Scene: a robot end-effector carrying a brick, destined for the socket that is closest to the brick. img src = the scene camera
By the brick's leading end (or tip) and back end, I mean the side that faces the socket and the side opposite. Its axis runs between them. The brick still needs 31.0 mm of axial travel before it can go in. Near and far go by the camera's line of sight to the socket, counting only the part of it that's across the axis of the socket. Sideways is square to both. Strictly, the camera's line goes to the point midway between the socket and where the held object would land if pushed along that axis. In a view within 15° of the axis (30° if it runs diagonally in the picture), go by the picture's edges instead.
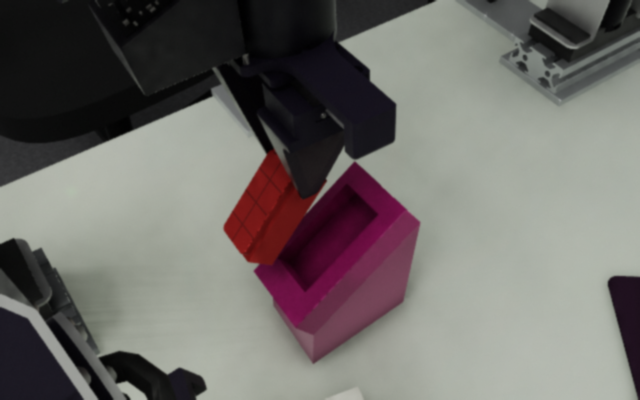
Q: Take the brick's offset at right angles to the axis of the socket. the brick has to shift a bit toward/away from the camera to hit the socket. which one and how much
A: toward, 14.5 mm

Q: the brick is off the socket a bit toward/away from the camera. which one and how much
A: away, 14.5 mm

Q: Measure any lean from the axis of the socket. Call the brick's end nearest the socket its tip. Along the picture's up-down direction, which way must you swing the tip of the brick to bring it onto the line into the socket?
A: Downward

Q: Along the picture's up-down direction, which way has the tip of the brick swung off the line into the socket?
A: Upward

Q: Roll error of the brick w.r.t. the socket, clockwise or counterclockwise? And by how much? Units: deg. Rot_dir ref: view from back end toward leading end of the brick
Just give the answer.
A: 1 degree clockwise

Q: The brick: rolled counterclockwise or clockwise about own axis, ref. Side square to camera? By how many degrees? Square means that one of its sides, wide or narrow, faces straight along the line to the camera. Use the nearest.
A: 29 degrees clockwise

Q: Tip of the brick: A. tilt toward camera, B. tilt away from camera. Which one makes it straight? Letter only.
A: B

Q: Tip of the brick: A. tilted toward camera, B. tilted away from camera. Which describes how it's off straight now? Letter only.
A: A
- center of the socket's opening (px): [326, 236]
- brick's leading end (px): [285, 208]
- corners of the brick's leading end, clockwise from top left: [298, 150], [327, 180], [271, 265], [247, 233]
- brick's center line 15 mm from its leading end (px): [267, 204]
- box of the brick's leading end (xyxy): [247, 150, 327, 265]
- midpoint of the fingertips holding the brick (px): [294, 178]
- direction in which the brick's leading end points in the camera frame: [0.66, 0.15, 0.73]
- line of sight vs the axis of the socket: 36 degrees
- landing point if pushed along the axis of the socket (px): [311, 225]
